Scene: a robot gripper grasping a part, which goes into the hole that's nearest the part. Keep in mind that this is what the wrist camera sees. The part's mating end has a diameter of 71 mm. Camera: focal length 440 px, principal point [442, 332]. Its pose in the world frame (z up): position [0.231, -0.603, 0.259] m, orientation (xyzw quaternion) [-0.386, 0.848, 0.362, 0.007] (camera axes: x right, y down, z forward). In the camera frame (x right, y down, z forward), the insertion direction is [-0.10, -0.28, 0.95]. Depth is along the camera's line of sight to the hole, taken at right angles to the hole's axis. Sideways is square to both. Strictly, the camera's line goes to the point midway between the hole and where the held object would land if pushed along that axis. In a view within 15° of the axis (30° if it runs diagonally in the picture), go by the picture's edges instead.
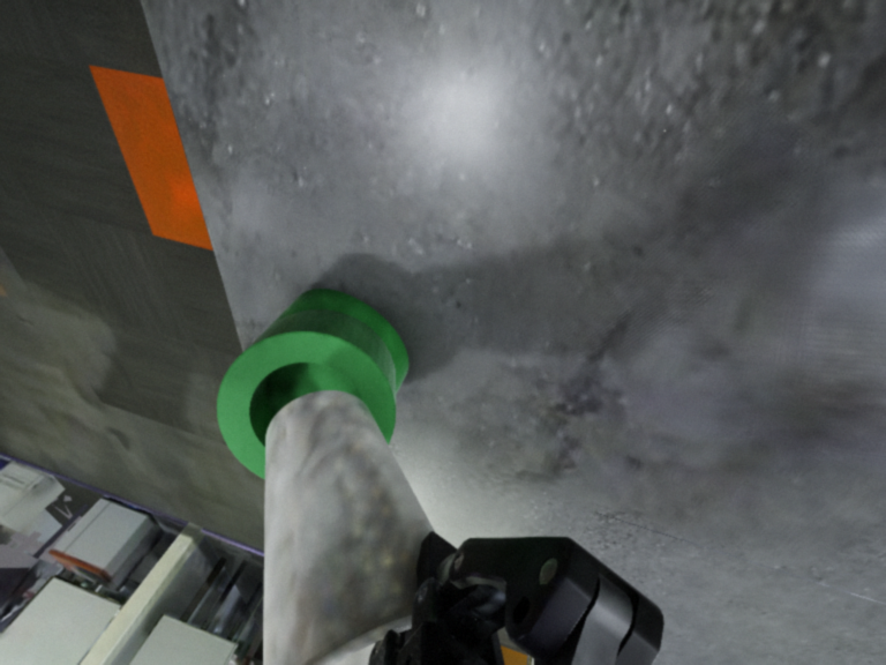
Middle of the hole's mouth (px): [308, 415]
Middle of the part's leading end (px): [320, 429]
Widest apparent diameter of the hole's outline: 116 px
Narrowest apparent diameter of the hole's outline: 101 px
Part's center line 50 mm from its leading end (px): [336, 491]
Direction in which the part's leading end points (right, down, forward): [-0.39, -0.51, 0.77]
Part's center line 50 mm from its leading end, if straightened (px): [304, 476]
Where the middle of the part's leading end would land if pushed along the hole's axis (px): [324, 416]

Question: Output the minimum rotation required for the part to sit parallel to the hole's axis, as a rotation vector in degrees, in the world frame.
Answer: [-1, 20, 13]

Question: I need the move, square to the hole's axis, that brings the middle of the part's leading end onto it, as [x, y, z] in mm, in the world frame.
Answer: [8.8, 5.6, 3.5]

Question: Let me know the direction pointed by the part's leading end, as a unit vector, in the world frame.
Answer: [0.40, 0.51, -0.76]

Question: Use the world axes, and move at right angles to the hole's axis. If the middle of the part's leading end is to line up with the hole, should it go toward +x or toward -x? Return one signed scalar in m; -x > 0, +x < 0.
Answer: -0.0088

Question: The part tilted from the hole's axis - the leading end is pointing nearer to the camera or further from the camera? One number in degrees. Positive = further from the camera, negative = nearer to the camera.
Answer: -8

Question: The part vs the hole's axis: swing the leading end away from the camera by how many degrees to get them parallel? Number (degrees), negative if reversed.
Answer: 8
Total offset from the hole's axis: 0.0110 m
